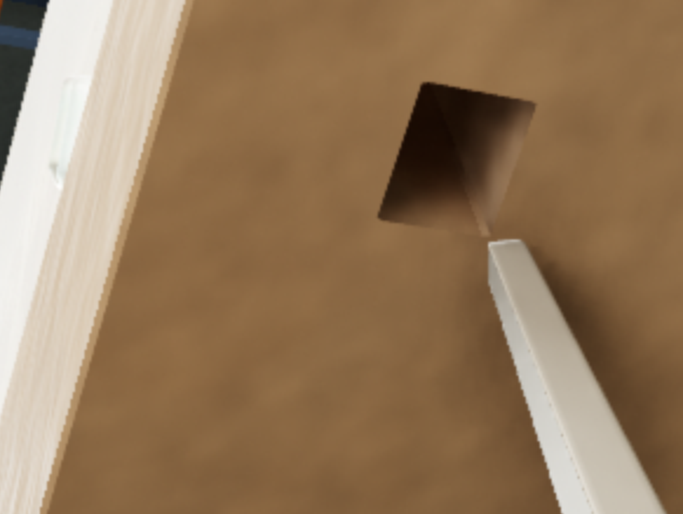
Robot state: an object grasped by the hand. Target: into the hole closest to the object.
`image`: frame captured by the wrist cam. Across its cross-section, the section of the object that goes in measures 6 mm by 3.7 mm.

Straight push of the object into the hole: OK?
No. Roll the object 17° clockwise, as seen from its back end. Move the object 0.8 cm nearer to the camera. Then guide it straight in.
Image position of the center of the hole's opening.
(456, 161)
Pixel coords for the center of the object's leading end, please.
(503, 253)
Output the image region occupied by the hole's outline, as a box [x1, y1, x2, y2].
[376, 80, 537, 237]
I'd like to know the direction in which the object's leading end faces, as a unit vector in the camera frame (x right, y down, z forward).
[-0.26, -0.34, 0.90]
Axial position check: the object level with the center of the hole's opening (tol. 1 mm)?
Yes
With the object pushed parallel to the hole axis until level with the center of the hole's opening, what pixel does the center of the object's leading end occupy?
(501, 248)
